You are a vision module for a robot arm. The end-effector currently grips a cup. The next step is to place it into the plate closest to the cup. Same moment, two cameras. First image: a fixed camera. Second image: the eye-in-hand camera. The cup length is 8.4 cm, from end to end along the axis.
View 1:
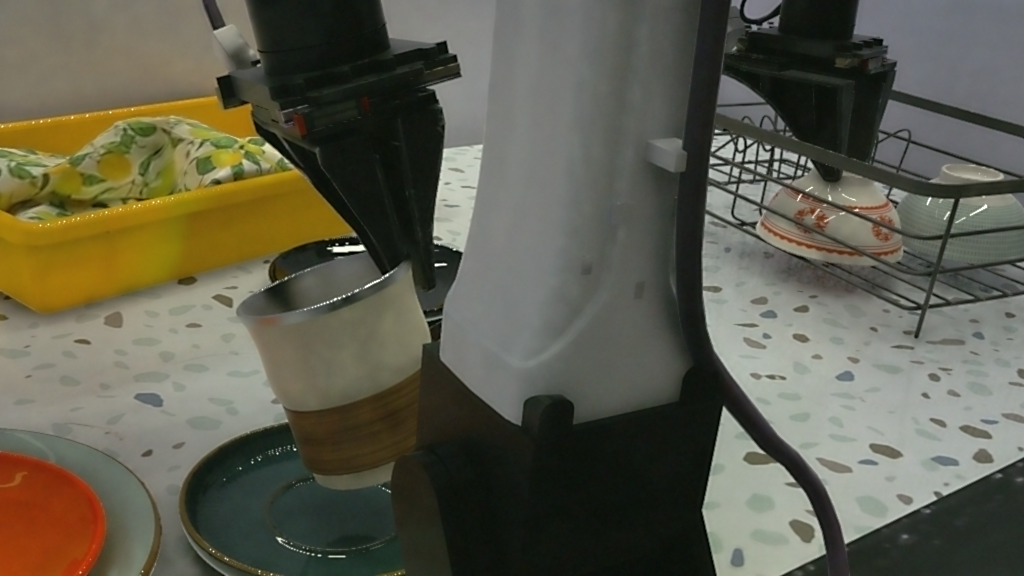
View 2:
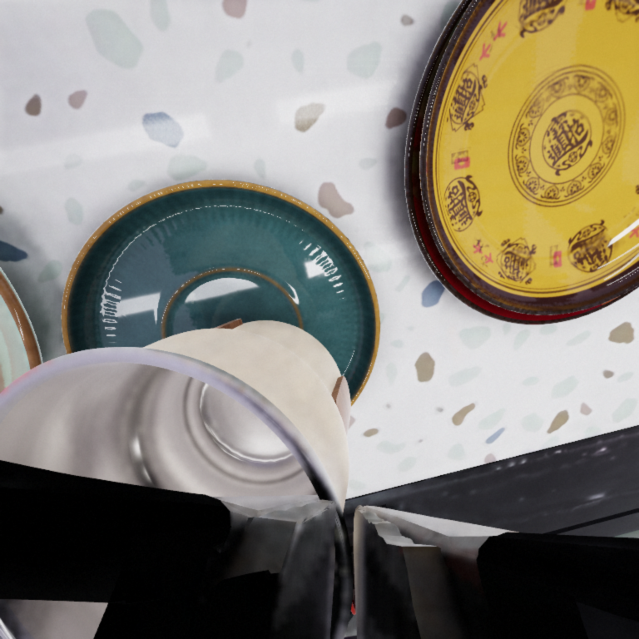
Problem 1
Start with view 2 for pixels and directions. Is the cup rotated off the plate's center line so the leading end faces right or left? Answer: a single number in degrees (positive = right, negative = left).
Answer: 18

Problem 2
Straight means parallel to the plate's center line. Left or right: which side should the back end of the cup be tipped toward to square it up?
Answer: Right

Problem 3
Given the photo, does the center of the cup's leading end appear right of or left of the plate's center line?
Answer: right

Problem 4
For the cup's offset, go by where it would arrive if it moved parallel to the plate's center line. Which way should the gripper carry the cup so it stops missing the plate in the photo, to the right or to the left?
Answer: It should carry it to the left.

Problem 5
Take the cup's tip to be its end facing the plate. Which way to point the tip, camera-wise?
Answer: Toward the camera.

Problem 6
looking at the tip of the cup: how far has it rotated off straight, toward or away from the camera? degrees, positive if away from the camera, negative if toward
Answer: +12°

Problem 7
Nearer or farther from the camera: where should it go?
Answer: nearer

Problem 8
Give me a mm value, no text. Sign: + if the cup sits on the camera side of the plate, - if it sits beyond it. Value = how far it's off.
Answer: -10.9
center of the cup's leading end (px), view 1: (384, 454)
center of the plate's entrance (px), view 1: (338, 489)
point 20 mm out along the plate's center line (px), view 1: (339, 451)
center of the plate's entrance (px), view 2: (232, 344)
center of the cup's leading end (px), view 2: (269, 394)
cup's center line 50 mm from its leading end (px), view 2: (217, 459)
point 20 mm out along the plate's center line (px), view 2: (227, 366)
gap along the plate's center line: 22.4 mm
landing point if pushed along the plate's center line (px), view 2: (269, 368)
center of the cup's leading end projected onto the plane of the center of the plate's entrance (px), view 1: (382, 497)
